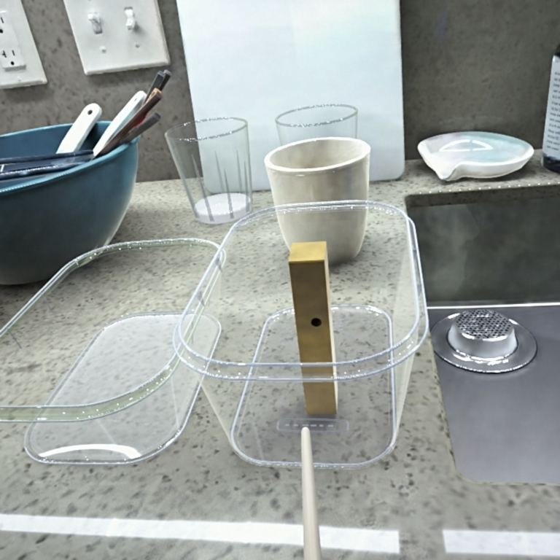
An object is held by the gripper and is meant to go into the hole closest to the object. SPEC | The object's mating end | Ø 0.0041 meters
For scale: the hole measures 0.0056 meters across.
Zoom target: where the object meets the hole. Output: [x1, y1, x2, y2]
[150, 260, 390, 500]
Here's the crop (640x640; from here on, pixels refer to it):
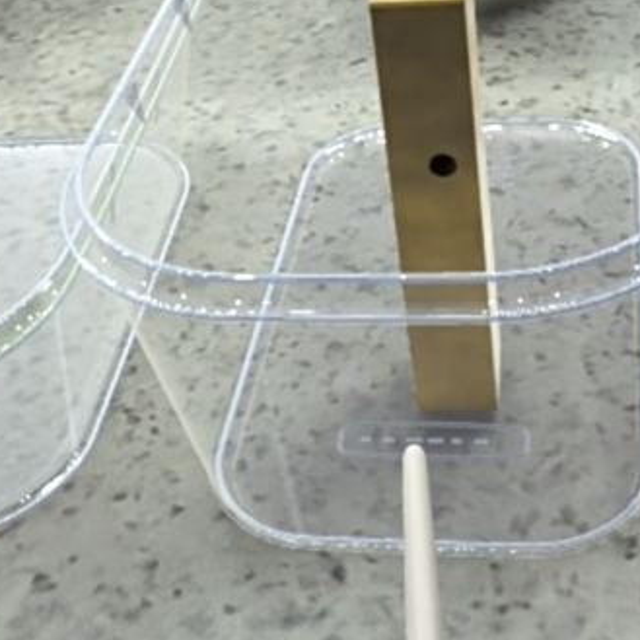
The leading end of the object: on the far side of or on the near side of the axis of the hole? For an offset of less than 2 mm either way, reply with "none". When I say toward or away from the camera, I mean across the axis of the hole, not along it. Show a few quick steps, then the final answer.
Leading end at [413, 449], hole at [442, 165]
Gap along the axis ≈ 77.7 mm
Pushed straight in, it lands at [442, 162]
Its miss has a component of 3.3 px to the near side
Scale that way ≈ 4.14 px/mm
Offset = 3.3 / 4.14 = 0.8 mm
Answer: none
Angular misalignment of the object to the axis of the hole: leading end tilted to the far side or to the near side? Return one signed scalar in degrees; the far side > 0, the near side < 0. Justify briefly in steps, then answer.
Leading end at [413, 449]
30 mm back along its center line: [422, 602]
If it were straight, that would be at [397, 614]
The difference has a component of 13.4 px to the near side
At about 4.99 px/mm, that's 13.4 / 4.99 = 2.7 mm
Its back end leans asin(2.7 / 30) = 5° that way, so its leading end points to the far side
Answer: 5
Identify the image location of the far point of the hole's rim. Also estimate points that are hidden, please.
[441, 177]
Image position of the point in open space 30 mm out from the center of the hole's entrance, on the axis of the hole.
[433, 259]
